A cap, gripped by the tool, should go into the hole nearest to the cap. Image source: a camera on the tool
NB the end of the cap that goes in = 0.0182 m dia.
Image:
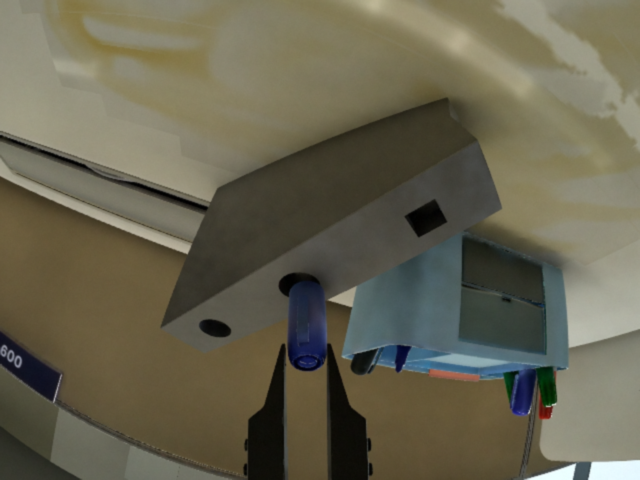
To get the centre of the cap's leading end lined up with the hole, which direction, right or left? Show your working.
Leading end at (307, 293), hole at (299, 286)
Gap along the axis ≈ 2.8 mm
Pushed straight in, it lands at (307, 289)
Its miss has a component of 7.7 px right
Scale that way ≈ 1.93 px/mm
Offset = 7.7 / 1.93 = 4.0 mm
Answer: Left

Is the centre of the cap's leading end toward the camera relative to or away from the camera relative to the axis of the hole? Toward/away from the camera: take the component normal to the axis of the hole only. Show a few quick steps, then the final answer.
Leading end at (307, 293), hole at (299, 286)
Gap along the axis ≈ 2.8 mm
Pushed straight in, it lands at (307, 289)
Its miss has a component of 2.5 px away from the camera
Scale that way ≈ 1.24 px/mm
Offset = 2.5 / 1.24 = 2.0 mm
Answer: Away

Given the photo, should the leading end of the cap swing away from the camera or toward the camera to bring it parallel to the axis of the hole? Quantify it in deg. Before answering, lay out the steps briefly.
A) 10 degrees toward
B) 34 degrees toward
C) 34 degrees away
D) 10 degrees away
If it were straight, the cap would be seen about 51° from end-on
It's seen about 41° from end-on
Its rear end leans 51 - 41 = 10° toward the camera, so its leading end points away from the camera
Answer: A

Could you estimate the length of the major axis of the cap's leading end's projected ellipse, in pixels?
35 px

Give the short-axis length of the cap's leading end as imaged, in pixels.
26 px

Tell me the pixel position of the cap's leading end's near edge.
(307, 279)

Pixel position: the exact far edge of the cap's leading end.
(306, 306)

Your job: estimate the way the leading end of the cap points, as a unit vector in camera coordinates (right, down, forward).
[-0.03, -0.52, 0.86]

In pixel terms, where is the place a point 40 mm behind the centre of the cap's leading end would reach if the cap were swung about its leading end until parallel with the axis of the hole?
(306, 364)
